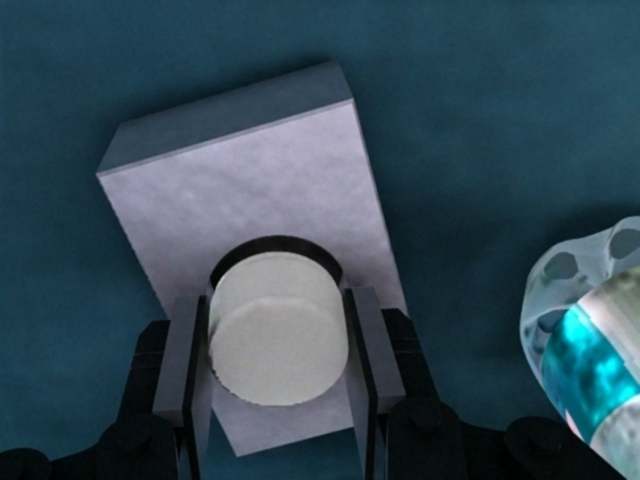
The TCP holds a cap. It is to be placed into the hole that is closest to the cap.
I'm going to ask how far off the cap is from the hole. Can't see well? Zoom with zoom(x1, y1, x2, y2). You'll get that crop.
zoom(90, 150, 370, 430)
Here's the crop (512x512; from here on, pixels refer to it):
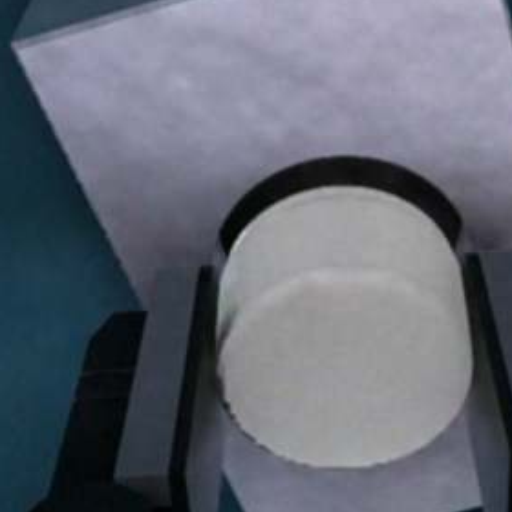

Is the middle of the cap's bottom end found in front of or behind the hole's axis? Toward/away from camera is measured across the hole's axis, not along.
behind

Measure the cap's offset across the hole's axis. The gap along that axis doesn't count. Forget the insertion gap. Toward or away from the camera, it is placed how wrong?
Too far away from the camera

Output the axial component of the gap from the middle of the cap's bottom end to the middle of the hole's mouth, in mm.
1

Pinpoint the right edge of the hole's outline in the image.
x=471, y=260

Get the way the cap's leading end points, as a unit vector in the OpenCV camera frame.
[-0.08, -0.50, 0.86]

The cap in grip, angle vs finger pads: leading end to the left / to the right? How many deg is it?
0.4° right

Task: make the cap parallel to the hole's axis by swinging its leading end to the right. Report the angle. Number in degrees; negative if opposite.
-0.5

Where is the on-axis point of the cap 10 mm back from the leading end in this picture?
x=343, y=331

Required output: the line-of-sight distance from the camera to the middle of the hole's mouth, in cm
15.5 cm

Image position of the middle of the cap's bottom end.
x=341, y=283

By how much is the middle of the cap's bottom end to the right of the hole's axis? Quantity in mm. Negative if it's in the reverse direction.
0

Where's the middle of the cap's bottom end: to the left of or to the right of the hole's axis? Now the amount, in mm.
0 mm

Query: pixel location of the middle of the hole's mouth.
x=343, y=267

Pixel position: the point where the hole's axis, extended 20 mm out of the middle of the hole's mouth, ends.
x=348, y=368

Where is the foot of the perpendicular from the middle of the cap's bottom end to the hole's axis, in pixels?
x=343, y=270
